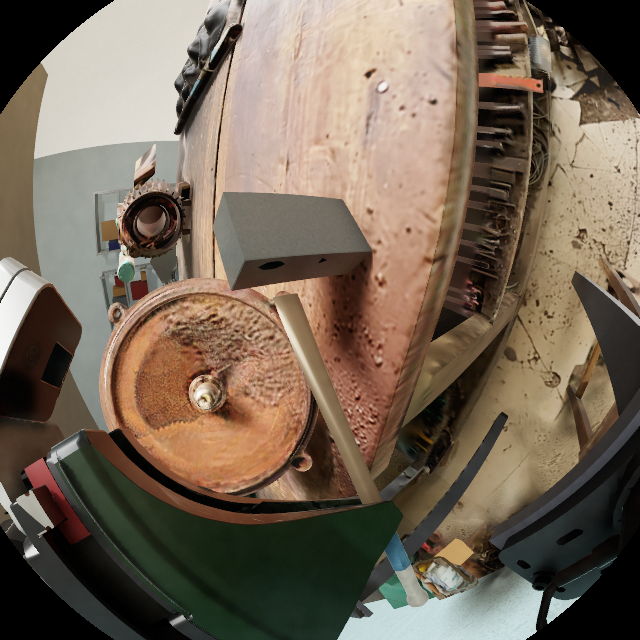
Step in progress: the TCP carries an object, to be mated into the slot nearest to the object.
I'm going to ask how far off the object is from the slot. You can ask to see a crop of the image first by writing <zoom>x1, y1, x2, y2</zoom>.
<zoom>190, 250, 340, 400</zoom>
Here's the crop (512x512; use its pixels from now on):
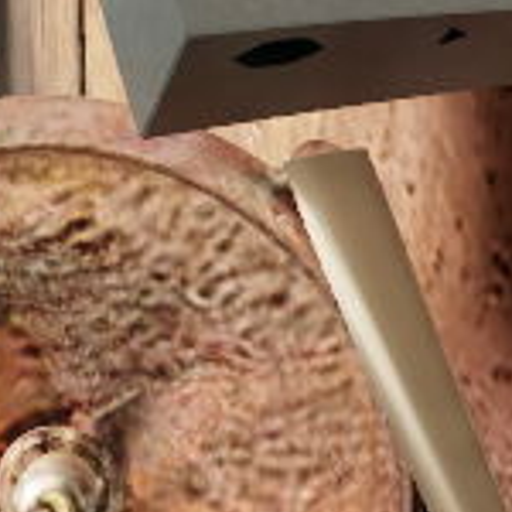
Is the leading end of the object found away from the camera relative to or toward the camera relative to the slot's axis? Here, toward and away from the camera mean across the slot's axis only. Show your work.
Leading end at [325, 154], slot at [279, 53]
Gap along the axis ≈ 12.7 mm
Pushed straight in, it lands at [293, 73]
Its miss has a component of 24.1 px away from the camera
Scale that way ≈ 3.27 px/mm
Offset = 24.1 / 3.27 = 7.4 mm
Final answer: away
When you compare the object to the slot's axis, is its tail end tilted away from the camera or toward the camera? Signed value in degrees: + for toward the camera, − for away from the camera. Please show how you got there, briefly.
If it were straight, the object would be seen about 70° from end-on
It's seen about 71° from end-on
Its tail end leans 71 - 70 = 1° away from the camera, so its leading end points toward the camera
Final answer: -1
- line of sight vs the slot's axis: 63°
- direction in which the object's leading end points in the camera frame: [-0.38, -0.90, 0.20]
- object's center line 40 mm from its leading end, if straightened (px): [442, 439]
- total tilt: 1°
